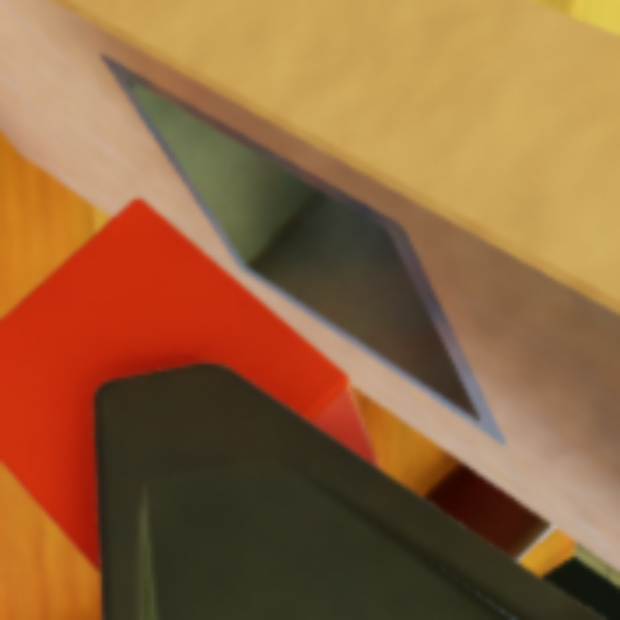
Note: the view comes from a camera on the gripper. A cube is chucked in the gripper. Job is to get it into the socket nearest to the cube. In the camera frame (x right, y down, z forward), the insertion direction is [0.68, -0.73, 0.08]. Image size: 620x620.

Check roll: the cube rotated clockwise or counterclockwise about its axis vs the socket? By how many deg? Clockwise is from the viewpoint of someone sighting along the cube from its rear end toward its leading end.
Clockwise, 8.5°

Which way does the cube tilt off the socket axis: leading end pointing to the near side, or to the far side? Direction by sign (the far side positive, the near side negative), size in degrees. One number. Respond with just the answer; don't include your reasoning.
+0.6

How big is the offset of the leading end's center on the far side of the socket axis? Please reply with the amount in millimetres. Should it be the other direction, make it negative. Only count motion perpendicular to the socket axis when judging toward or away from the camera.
+8

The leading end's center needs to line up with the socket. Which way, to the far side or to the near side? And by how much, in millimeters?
Near side, 8 mm

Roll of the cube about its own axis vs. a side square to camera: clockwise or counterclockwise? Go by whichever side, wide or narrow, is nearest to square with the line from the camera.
Counterclockwise

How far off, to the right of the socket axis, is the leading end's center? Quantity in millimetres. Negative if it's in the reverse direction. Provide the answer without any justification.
+4

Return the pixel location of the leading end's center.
(270,350)

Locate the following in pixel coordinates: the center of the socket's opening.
(304,251)

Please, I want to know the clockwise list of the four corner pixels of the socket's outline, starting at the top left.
(123,76), (388,229), (483,424), (246,267)

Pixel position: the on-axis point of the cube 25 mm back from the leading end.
(89,514)

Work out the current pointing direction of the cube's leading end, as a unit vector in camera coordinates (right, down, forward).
[0.74, -0.67, 0.08]

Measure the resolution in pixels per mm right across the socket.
10.3

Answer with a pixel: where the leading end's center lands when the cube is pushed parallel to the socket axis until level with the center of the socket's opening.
(323,293)

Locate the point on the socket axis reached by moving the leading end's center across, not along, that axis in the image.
(248,311)

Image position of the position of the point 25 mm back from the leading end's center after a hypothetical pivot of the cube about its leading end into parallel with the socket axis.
(103,528)

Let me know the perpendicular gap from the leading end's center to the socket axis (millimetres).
9 mm
